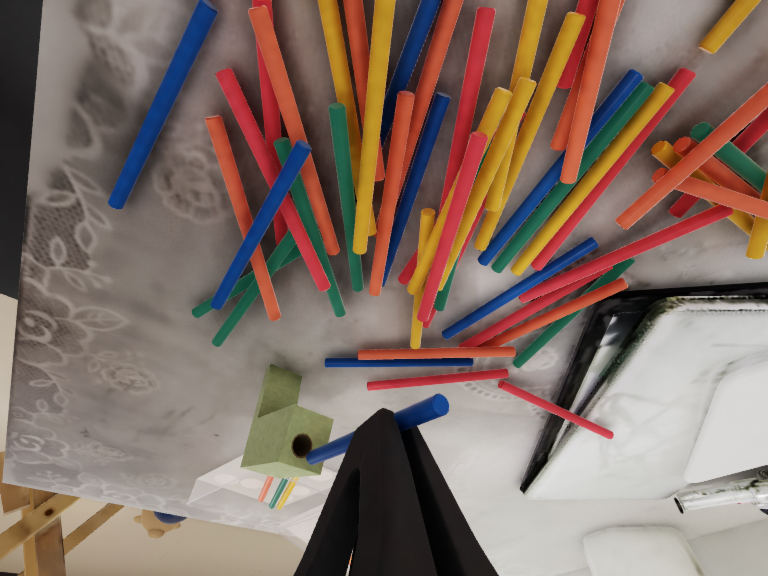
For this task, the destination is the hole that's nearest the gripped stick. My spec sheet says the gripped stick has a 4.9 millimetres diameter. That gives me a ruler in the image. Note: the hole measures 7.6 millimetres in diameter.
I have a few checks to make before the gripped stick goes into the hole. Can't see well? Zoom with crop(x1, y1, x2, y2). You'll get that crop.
crop(270, 400, 370, 500)
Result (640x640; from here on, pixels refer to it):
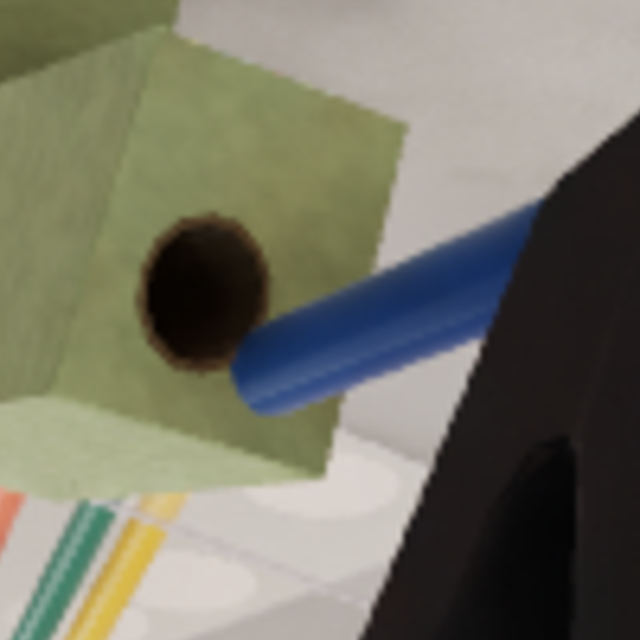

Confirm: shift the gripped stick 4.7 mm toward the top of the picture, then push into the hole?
No. Tilt the gripped stick's tail end 5 deg toward the bottom of the picture and 6 deg to the far side, pivoting on its leading end. Then make that move, and slide it straight in.
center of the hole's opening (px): [205, 292]
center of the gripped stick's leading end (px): [270, 370]
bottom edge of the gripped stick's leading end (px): [276, 417]
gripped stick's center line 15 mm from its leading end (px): [380, 324]
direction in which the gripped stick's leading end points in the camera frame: [-0.52, 0.48, 0.71]
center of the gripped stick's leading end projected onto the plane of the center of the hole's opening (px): [217, 378]
